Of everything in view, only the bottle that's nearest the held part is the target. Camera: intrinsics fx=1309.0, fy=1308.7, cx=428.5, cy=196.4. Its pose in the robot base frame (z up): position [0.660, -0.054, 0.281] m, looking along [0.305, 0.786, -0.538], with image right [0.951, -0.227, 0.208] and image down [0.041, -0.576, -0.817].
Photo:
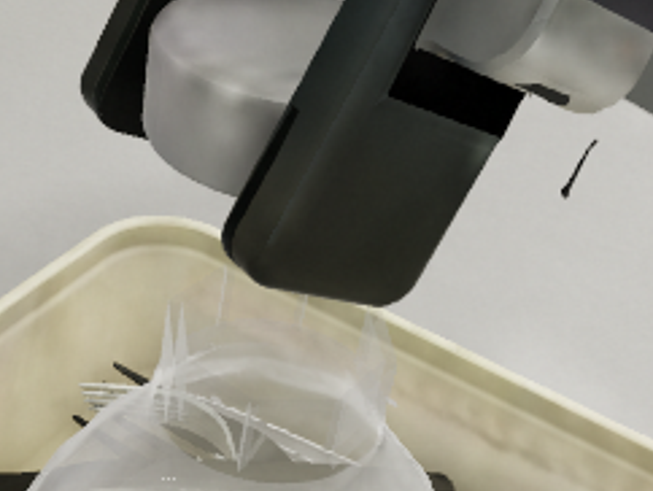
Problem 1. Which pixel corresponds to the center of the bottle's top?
[283, 332]
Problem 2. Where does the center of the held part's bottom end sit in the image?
[281, 139]
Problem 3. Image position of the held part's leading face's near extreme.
[266, 209]
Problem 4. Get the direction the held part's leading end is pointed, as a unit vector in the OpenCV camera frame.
[-0.19, 0.85, 0.49]
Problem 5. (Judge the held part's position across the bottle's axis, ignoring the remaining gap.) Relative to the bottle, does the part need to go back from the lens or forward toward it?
Forward toward the lens, 17 mm.
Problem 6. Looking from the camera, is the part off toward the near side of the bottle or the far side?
Far side
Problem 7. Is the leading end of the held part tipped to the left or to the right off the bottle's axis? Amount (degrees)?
1° right
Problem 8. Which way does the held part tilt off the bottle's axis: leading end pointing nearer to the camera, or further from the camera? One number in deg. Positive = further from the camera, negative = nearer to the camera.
-3
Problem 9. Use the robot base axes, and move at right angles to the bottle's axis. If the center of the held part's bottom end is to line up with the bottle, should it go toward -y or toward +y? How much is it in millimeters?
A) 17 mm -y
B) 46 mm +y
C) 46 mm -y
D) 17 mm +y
A
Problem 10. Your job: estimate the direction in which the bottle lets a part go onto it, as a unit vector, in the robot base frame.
[0.00, 0.00, -1.00]
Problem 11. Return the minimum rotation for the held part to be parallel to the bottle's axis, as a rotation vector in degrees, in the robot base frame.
[3, 1, 0]
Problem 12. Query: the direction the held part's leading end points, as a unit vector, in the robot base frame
[0.01, -0.06, -1.00]
